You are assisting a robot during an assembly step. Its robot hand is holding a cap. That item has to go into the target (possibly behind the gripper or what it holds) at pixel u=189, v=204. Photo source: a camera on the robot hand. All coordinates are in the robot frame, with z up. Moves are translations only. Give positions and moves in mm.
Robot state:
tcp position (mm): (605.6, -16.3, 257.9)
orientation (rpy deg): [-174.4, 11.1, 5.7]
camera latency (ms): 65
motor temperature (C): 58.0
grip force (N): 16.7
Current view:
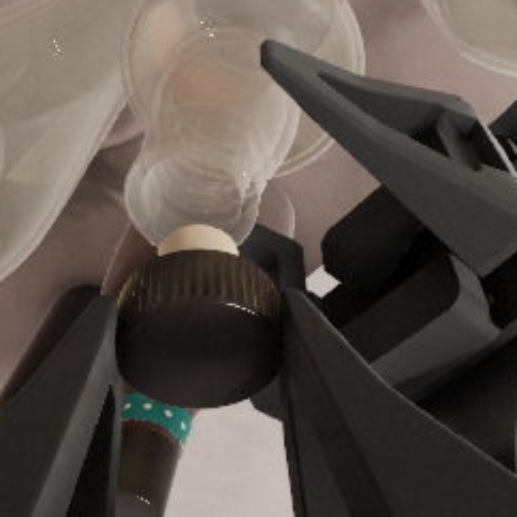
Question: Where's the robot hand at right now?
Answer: (605.6, -16.3, 257.9)
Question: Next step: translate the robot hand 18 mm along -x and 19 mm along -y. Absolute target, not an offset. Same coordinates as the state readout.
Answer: (587.6, -35.3, 257.9)
